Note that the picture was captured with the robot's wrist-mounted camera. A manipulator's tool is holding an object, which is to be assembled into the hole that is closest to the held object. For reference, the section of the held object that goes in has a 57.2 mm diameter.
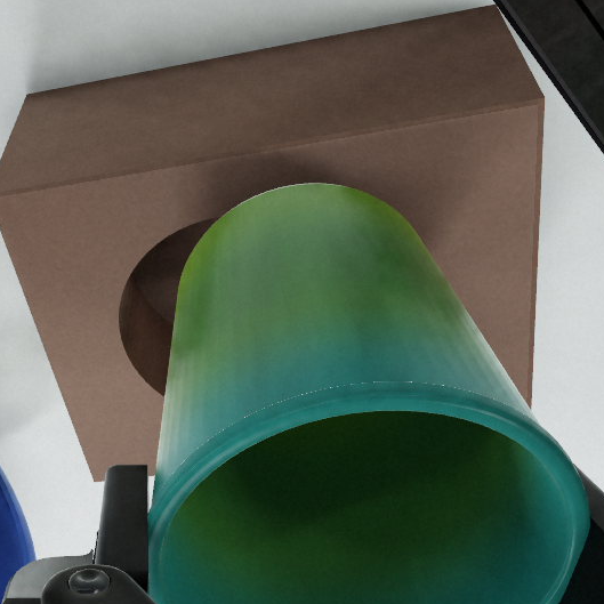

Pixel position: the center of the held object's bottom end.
[301, 294]

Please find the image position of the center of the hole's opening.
[243, 326]

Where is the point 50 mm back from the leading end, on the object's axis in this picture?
[336, 452]

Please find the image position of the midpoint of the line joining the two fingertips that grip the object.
[330, 494]

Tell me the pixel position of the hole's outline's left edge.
[119, 331]

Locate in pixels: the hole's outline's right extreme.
[371, 321]

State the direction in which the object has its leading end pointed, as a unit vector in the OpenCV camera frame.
[-0.01, -0.65, 0.76]

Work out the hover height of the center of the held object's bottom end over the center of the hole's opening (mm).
12.5 mm

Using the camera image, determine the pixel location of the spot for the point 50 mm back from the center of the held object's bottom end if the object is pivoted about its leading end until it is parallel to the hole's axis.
[312, 460]

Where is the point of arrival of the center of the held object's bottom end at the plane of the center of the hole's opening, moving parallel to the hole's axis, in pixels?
[299, 261]

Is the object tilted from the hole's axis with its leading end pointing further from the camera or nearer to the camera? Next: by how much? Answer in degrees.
further, 2°

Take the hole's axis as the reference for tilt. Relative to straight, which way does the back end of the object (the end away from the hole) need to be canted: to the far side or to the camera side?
Far side

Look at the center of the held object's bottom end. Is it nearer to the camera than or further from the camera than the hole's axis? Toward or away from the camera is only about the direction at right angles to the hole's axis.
nearer

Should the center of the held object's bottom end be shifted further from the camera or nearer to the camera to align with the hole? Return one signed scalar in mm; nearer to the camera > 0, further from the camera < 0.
-16.8
